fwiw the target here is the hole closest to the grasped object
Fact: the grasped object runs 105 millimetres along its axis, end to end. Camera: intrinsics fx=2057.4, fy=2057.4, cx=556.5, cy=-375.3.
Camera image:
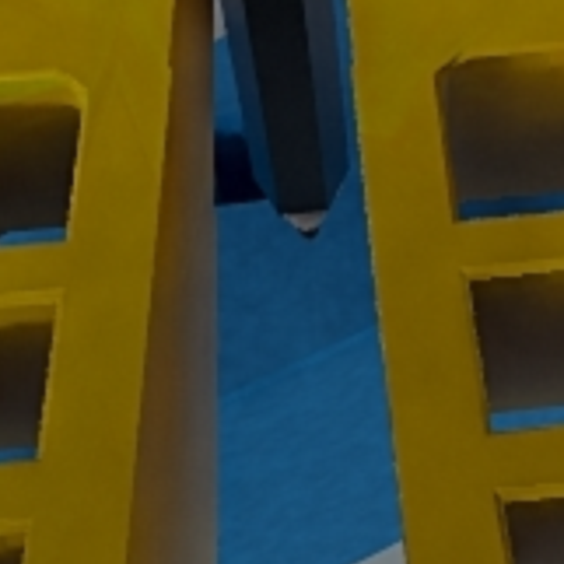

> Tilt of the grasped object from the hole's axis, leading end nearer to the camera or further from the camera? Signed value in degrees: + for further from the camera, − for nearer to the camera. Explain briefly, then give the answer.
If it were straight, the grasped object would be seen about 28° from end-on
It's seen about 20° from end-on
Its tail end leans 28 - 20 = 8° nearer to the camera, so its leading end points further from the camera
So: 8
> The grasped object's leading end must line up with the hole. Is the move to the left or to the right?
Left
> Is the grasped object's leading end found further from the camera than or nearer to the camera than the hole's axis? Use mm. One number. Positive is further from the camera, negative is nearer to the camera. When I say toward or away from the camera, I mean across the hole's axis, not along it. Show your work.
Leading end at [310, 233], hole at [235, 157]
Gap along the axis ≈ 5.4 mm
Pushed straight in, it lands at [313, 263]
Its miss has a component of 118.4 px nearer to the camera
Scale that way ≈ 10.5 px/mm
Offset = 118.4 / 10.5 = 11.3 mm
So: -11.3
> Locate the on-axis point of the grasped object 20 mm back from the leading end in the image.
[296, 137]
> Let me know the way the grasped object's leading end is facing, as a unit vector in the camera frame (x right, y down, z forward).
[-0.05, 0.60, 0.80]
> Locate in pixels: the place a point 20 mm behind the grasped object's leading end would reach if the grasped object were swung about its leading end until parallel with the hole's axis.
[295, 105]
